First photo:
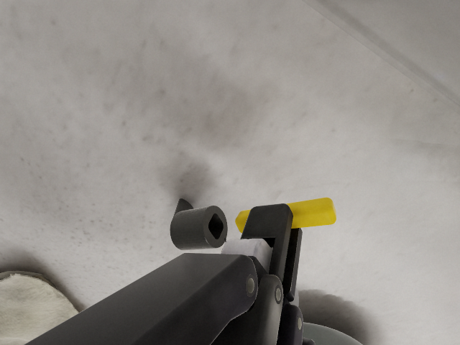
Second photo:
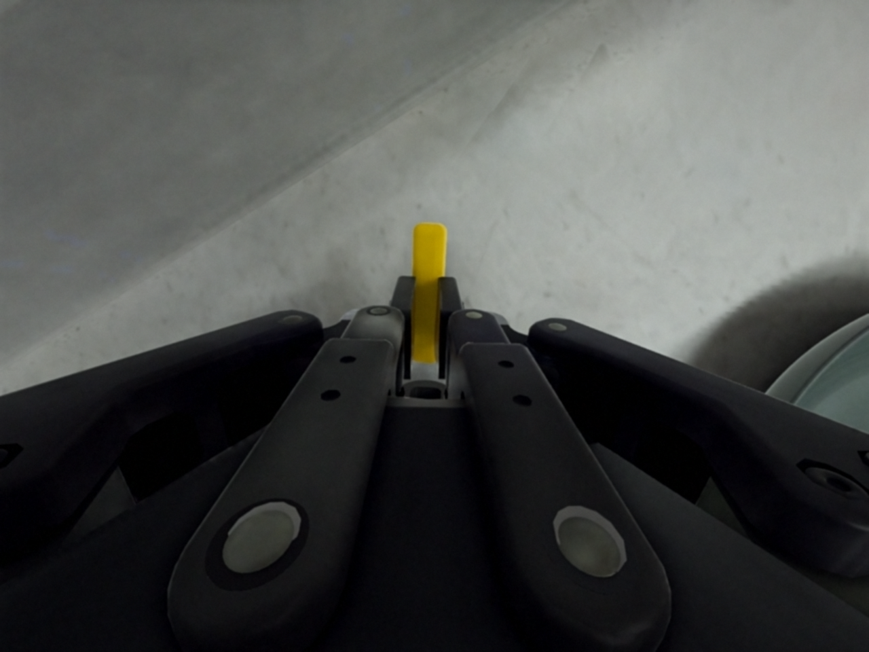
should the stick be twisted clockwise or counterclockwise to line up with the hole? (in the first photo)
counterclockwise
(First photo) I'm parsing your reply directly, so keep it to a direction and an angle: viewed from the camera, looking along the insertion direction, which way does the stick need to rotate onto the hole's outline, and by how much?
counterclockwise 8°
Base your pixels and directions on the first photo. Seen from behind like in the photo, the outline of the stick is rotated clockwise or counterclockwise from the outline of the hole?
clockwise
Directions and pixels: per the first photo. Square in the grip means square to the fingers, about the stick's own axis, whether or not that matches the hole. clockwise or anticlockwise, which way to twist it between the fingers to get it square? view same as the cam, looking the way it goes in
anticlockwise
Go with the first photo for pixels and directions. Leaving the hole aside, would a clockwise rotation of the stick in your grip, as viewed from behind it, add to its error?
Yes
